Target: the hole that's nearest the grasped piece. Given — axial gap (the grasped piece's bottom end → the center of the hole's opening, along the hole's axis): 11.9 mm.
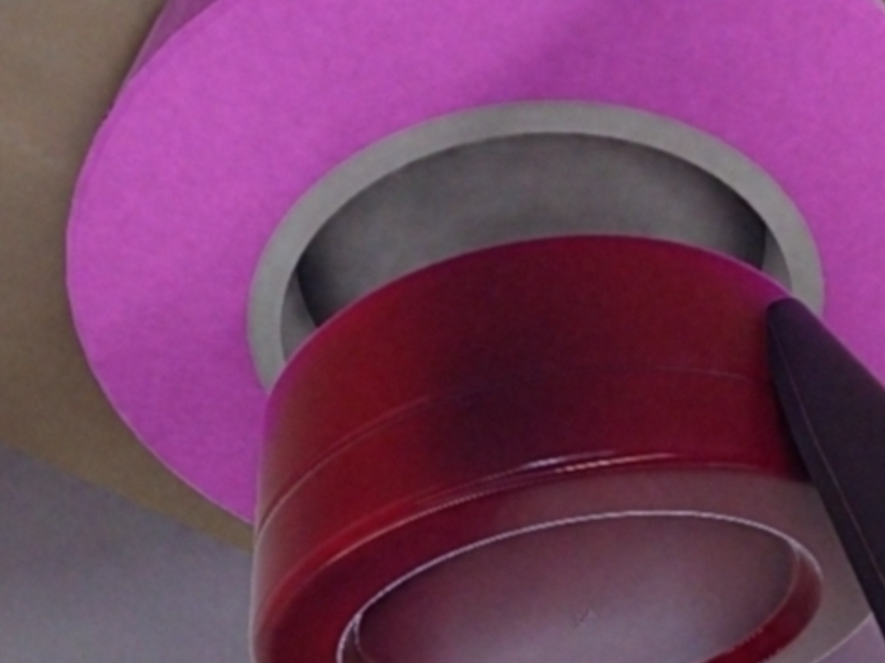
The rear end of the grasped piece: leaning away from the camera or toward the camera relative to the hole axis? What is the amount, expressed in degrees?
Away, 5 degrees
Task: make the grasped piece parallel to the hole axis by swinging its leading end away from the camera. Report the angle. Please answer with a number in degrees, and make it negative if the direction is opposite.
5
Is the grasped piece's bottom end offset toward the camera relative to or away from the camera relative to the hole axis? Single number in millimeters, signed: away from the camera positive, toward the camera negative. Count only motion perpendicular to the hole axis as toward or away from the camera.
-2
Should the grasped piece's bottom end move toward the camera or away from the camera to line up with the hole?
Away
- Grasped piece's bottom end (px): (552, 434)
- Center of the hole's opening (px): (541, 347)
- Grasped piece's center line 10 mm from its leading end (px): (571, 548)
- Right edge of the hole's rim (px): (791, 323)
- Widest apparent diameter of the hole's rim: 514 px
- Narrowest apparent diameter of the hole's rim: 362 px
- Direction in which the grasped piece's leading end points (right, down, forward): [-0.15, -0.71, 0.69]
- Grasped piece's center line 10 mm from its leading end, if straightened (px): (562, 543)
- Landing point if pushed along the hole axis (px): (542, 330)
